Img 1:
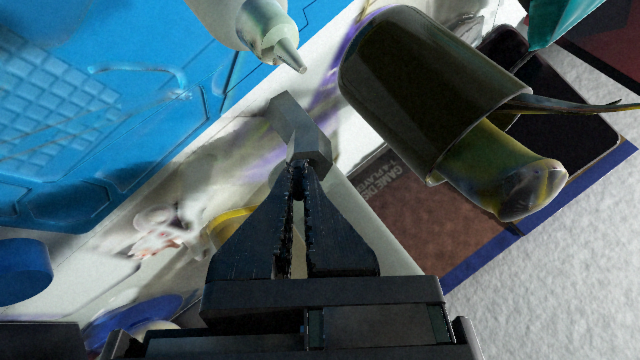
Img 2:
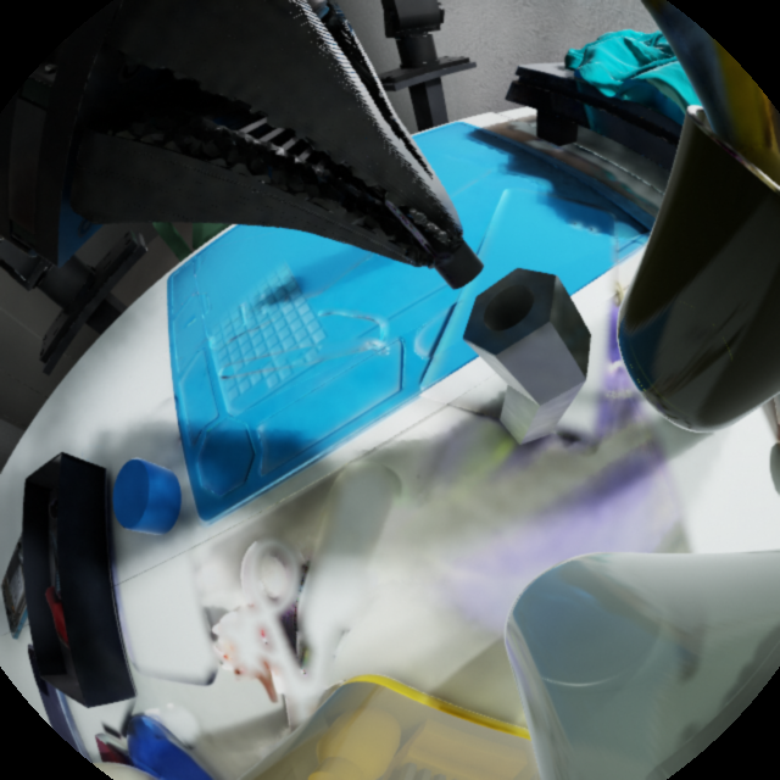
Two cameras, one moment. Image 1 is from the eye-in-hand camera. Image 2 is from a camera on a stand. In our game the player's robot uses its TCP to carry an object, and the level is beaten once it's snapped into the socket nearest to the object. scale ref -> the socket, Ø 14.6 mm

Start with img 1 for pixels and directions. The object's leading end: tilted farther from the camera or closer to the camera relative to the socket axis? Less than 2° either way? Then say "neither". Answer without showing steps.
farther
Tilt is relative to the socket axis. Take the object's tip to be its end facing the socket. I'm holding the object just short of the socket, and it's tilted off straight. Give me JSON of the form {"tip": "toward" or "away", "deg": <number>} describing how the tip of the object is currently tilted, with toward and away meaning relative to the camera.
{"tip": "away", "deg": 10.3}
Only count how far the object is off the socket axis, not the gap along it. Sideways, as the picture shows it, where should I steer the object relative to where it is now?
Further right
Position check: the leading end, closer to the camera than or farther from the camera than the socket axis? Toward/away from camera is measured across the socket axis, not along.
closer
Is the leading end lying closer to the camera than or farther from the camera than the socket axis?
closer
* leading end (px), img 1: (299, 166)
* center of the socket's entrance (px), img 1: (308, 167)
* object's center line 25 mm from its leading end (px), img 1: (298, 192)
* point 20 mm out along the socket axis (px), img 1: (308, 191)
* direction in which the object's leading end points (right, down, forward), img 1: [-0.03, -0.55, 0.84]
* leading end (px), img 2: (467, 276)
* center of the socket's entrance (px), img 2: (508, 307)
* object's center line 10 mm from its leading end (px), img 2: (442, 246)
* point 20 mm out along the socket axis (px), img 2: (458, 249)
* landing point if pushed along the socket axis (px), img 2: (486, 298)
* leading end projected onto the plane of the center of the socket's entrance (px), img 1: (299, 157)
